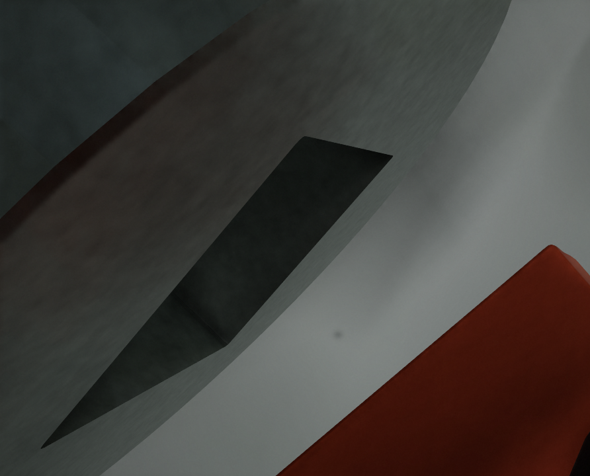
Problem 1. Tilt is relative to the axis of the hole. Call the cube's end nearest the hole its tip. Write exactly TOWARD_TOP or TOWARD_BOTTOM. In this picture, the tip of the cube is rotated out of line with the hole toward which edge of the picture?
TOWARD_TOP
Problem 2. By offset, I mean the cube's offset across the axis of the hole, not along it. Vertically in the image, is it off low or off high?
High
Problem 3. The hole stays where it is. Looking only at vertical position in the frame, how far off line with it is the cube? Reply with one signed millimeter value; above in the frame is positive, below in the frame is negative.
+12.3 mm
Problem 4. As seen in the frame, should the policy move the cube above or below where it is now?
Below
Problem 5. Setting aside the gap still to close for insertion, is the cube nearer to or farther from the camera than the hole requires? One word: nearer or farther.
nearer
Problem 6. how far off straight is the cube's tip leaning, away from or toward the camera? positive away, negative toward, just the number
+9.1°
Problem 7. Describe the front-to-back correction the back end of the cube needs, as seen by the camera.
Leaning away from the camera
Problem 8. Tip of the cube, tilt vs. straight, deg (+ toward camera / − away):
-9.1°
